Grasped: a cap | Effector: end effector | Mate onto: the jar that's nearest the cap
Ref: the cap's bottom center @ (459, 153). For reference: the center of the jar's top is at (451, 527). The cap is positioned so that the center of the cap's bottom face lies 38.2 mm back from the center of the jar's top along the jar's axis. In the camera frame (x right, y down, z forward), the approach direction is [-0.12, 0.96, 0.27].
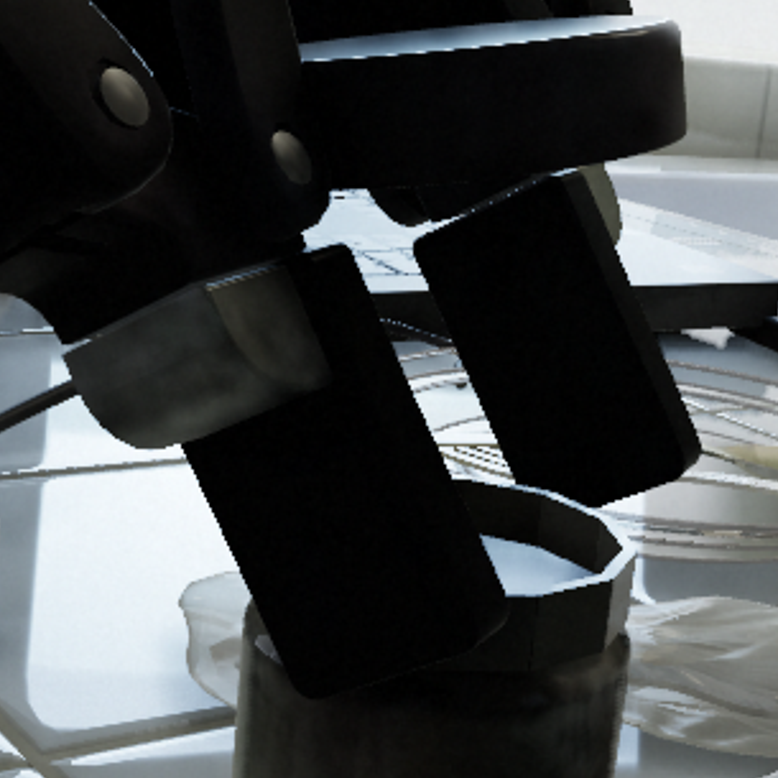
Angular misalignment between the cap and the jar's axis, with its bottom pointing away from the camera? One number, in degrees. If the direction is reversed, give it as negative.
+1

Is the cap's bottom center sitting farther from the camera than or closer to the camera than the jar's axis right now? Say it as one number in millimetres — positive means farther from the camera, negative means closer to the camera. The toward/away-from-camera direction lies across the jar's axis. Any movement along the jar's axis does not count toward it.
+0.3

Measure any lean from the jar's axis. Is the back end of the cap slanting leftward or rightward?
It slants leftward.

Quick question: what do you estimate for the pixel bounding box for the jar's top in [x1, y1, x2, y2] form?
[263, 471, 634, 595]

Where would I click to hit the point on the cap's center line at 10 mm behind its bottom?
(448, 48)

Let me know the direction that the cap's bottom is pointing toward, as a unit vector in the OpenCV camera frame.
[0.09, 0.95, 0.28]

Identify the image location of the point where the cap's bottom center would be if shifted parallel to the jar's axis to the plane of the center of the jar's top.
(422, 524)

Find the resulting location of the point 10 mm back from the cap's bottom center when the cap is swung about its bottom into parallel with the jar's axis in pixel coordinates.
(469, 49)
